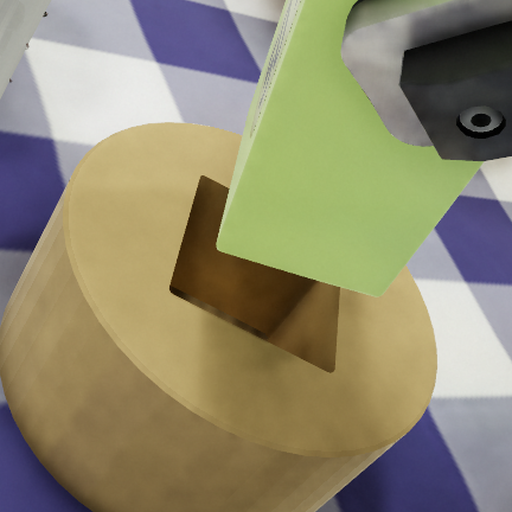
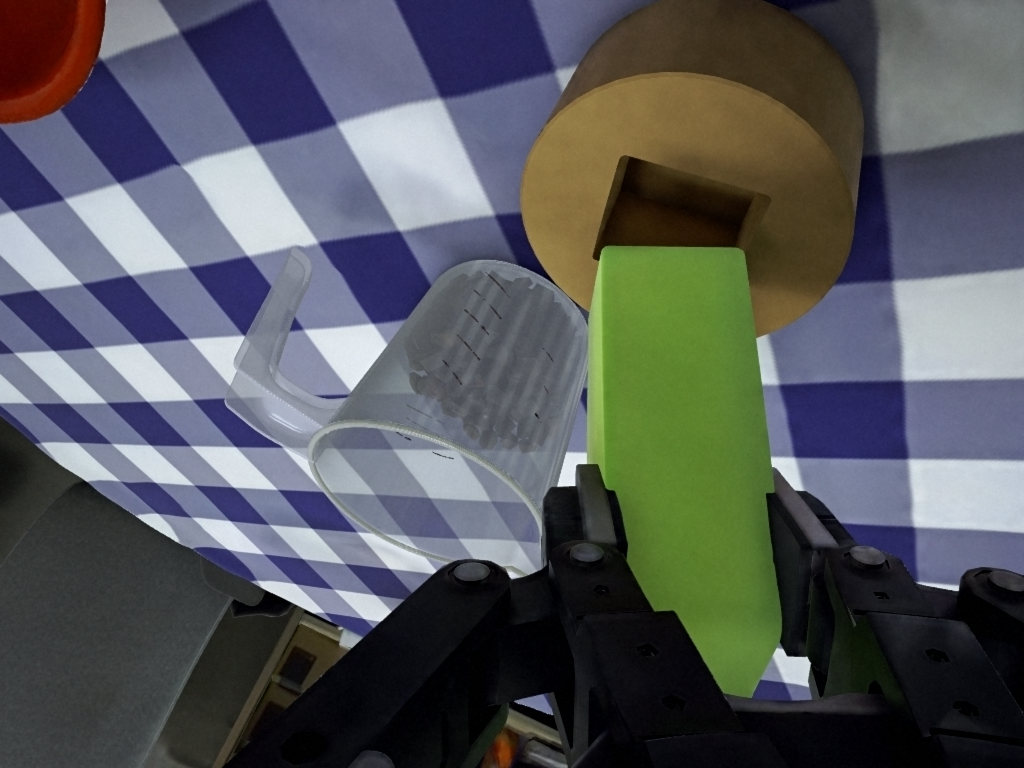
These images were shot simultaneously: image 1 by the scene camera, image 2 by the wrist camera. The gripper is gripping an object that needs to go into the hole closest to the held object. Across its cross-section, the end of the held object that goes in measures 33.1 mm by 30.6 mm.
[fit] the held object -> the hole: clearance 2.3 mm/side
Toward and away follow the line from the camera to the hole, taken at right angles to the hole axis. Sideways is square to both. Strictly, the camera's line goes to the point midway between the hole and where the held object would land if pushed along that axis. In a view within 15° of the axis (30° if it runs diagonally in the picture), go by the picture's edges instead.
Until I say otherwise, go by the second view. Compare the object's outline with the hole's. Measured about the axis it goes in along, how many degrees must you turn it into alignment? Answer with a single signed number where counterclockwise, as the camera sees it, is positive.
-3.2 degrees

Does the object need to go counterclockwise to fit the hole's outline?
No

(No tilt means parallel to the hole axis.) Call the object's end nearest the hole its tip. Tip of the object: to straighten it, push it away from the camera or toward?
Away

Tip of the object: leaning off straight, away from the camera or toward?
Toward

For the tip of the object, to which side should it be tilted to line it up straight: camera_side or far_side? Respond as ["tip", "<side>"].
["tip", "far_side"]

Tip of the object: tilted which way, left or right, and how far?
18.3° to the left

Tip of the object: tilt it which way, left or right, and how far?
18.3° to the right

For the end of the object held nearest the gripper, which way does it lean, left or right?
right
